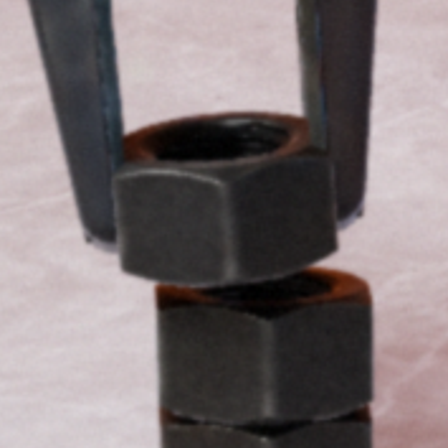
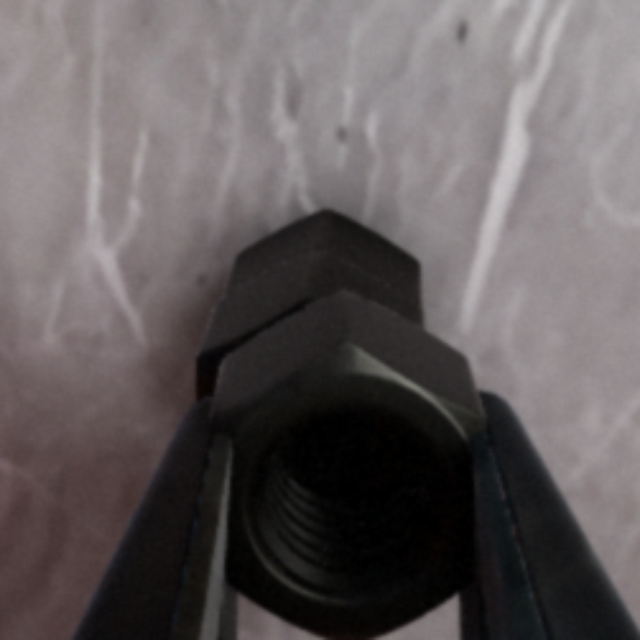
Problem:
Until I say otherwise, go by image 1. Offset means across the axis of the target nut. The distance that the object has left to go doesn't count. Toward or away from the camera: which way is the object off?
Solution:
Toward the camera

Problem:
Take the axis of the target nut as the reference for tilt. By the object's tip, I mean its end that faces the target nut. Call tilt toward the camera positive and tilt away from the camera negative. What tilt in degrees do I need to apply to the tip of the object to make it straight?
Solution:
+6°

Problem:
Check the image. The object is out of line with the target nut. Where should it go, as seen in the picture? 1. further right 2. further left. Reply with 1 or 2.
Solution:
1

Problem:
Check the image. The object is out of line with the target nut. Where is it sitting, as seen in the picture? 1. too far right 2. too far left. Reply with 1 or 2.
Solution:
2

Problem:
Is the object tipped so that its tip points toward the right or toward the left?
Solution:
Its tip points toward the right.

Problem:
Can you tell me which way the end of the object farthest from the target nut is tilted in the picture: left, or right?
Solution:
Left

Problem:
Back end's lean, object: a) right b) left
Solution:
b
